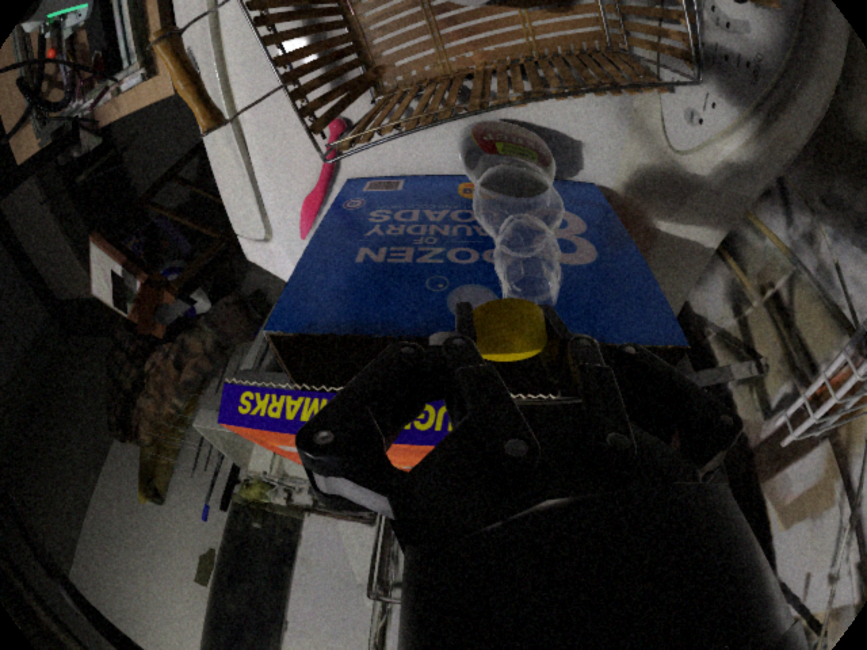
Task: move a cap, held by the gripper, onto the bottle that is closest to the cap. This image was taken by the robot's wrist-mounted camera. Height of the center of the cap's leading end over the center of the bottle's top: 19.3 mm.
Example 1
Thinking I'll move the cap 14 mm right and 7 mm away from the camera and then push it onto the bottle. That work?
Not yet. Tilt the cap's tail end 14° toward the camera, pivoting on its leading end. Then make that move, and guide it straight on.
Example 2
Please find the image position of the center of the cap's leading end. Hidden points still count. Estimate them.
(506, 317)
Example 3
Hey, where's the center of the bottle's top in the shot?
(531, 296)
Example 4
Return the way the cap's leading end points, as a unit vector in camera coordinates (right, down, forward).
[0.01, -0.87, 0.49]
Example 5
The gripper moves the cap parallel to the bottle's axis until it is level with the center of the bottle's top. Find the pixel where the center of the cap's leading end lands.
(503, 289)
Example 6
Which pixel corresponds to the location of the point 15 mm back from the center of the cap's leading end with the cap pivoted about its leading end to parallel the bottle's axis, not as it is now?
(508, 342)
